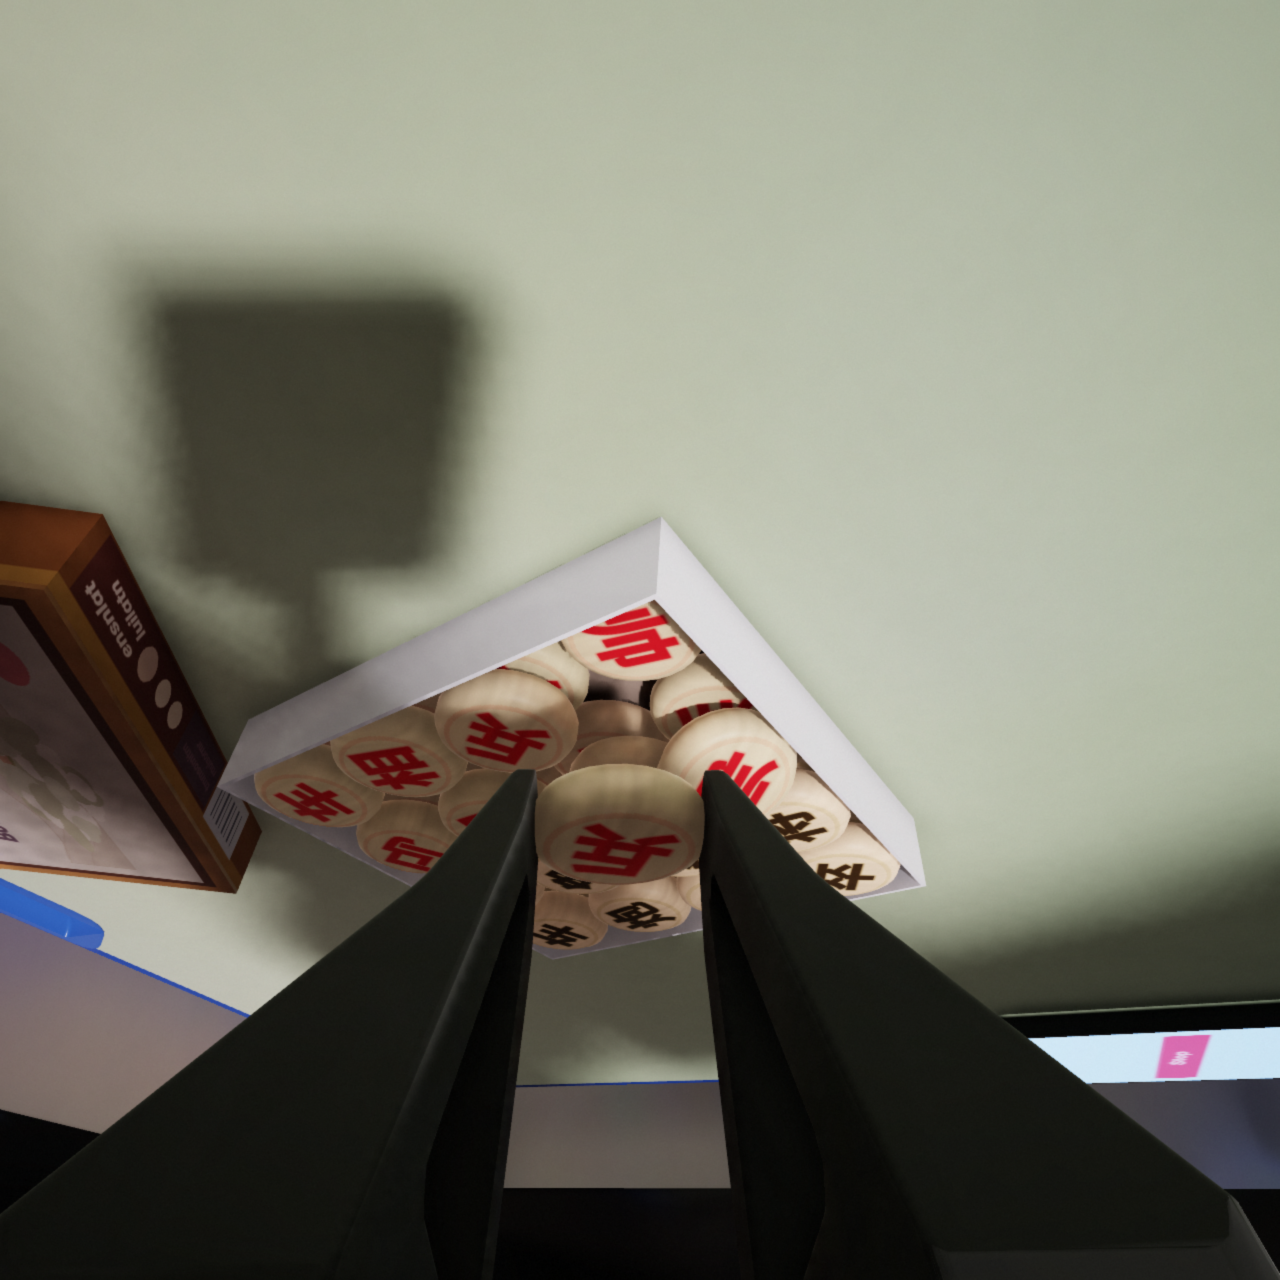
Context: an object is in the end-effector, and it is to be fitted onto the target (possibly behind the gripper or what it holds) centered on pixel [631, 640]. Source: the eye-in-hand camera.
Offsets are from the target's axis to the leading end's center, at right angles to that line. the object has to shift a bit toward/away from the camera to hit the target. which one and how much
toward, 4.3 mm
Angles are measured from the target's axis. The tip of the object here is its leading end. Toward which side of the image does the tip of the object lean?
Left
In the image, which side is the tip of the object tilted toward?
Left
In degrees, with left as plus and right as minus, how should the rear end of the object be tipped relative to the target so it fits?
+4°
